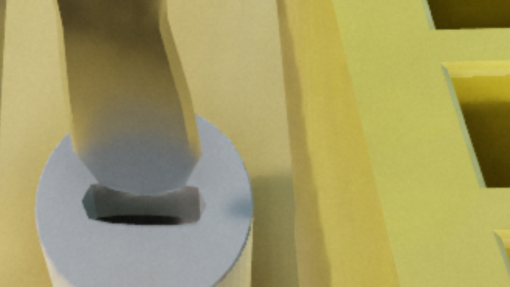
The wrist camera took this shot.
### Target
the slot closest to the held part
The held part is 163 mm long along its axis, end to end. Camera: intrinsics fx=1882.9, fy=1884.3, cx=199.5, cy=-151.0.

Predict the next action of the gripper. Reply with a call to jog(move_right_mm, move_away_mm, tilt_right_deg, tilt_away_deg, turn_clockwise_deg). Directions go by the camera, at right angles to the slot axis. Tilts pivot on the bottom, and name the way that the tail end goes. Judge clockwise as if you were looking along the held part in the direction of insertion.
jog(-0.1, 2.1, -1, 9, 0)
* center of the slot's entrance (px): (143, 203)
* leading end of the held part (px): (142, 183)
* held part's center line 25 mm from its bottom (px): (140, 143)
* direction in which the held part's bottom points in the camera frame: [-0.02, 0.34, 0.94]
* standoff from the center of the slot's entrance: 13.9 mm
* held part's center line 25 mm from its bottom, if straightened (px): (133, 107)
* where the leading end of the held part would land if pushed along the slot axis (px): (146, 219)
